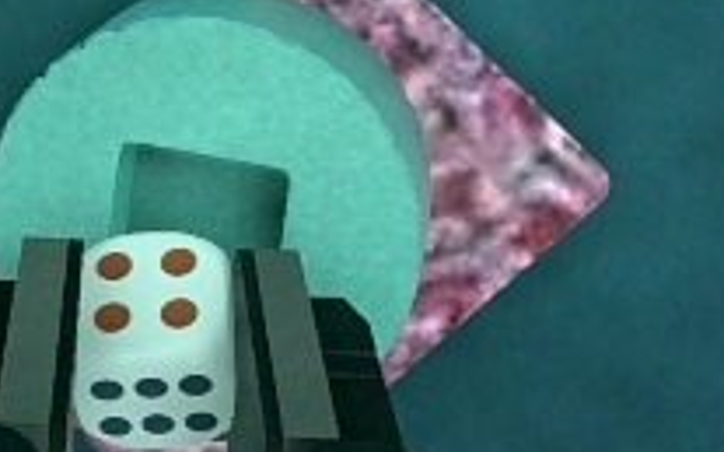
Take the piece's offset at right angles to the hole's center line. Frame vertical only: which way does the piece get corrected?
Toward the bottom

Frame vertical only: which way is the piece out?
Toward the top

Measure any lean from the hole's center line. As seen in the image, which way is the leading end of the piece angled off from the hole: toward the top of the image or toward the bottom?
top

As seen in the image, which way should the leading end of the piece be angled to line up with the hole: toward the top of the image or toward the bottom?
bottom

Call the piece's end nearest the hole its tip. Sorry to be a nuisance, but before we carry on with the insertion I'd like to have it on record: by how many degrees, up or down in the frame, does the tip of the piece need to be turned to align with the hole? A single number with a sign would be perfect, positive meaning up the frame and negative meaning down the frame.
-29°

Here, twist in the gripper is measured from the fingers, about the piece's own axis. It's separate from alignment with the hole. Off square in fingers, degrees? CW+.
-10°

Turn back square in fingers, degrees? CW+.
+10°

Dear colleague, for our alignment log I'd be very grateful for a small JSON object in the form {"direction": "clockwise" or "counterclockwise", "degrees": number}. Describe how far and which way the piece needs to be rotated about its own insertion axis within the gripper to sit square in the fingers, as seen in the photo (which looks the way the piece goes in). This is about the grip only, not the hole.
{"direction": "clockwise", "degrees": 10}

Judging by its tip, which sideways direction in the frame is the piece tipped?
Left

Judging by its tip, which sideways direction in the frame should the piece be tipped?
Right

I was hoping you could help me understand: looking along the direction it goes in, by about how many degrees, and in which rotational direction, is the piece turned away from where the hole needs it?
9° counterclockwise

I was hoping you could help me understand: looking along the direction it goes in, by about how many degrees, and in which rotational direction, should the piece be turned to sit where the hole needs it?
9° clockwise
